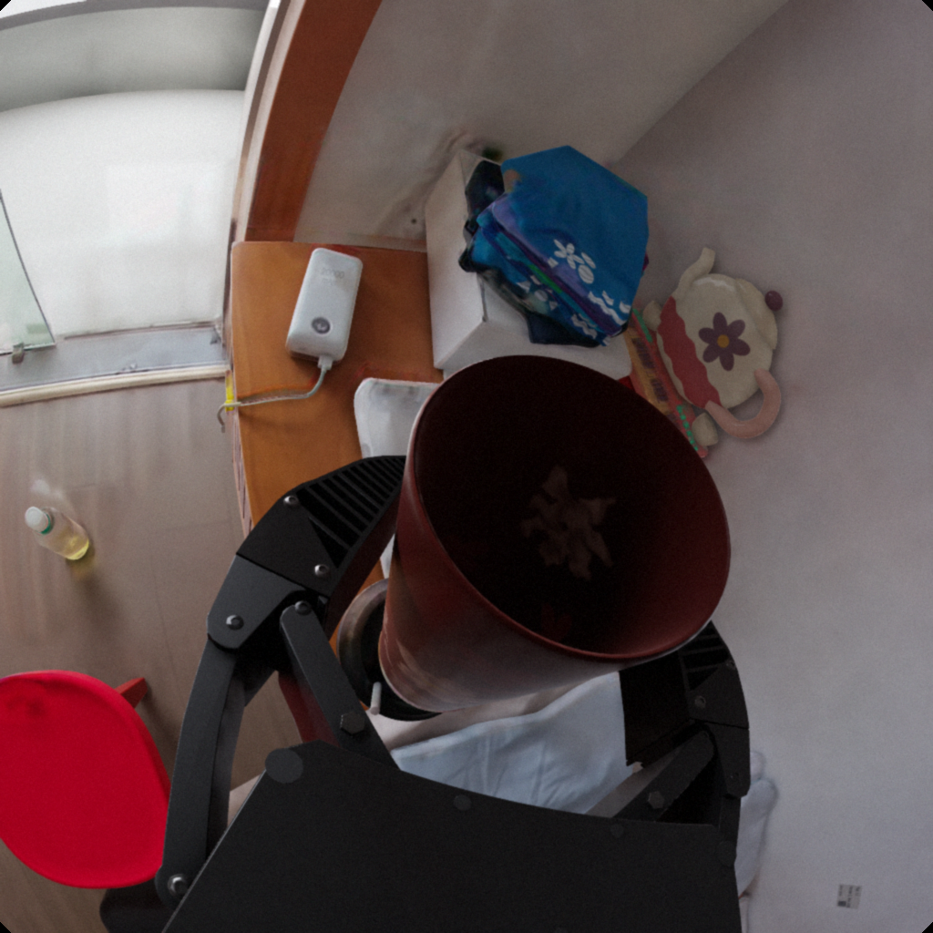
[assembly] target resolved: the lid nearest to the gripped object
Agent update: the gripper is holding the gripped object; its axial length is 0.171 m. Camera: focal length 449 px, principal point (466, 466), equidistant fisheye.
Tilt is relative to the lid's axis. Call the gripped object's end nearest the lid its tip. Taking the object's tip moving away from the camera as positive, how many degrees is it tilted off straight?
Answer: 13.0°
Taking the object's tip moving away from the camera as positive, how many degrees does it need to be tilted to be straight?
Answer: -13.0°
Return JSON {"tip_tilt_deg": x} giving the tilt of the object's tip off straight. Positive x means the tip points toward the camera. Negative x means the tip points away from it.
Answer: {"tip_tilt_deg": -13.0}
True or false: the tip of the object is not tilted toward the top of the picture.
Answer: True
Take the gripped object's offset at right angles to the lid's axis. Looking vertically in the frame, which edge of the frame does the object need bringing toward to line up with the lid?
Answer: The top edge
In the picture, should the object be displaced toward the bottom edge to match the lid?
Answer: No
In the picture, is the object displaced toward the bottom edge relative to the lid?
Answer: Yes
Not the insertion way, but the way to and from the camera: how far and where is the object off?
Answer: 3 mm too far from the camera
